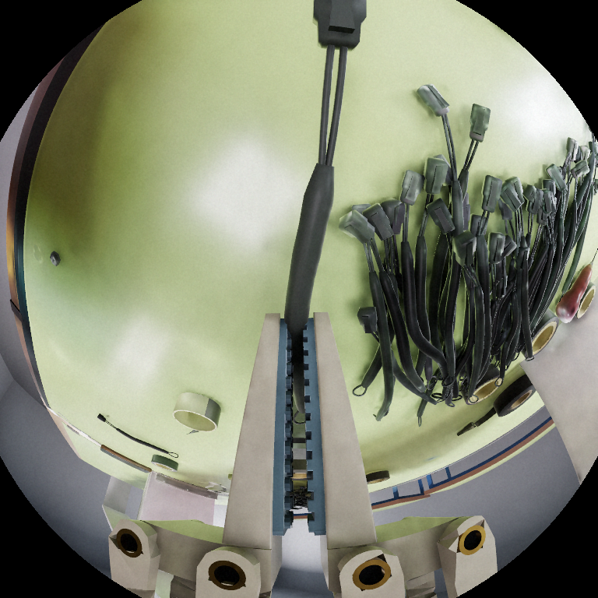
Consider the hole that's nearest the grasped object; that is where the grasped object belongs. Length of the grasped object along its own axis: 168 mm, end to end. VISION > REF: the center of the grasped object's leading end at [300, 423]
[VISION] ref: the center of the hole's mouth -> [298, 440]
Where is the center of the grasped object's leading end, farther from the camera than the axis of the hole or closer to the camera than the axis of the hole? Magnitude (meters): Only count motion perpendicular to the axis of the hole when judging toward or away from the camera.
0.0061 m farther

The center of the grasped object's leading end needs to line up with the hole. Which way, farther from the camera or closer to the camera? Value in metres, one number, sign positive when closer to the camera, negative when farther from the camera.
0.0061

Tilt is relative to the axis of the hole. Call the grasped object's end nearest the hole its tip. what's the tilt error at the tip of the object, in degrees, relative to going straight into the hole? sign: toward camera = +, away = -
-6°

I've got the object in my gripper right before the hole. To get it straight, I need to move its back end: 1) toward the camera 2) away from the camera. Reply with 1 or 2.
2

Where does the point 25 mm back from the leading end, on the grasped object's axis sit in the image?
[301, 407]

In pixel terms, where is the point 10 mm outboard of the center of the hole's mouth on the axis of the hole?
[299, 434]

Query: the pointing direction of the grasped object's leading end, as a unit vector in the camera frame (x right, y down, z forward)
[-0.02, 0.76, 0.64]

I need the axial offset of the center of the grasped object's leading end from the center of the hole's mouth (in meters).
0.0128

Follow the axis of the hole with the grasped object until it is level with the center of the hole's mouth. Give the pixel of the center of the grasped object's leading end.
[299, 431]

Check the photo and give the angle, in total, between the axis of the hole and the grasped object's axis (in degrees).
6
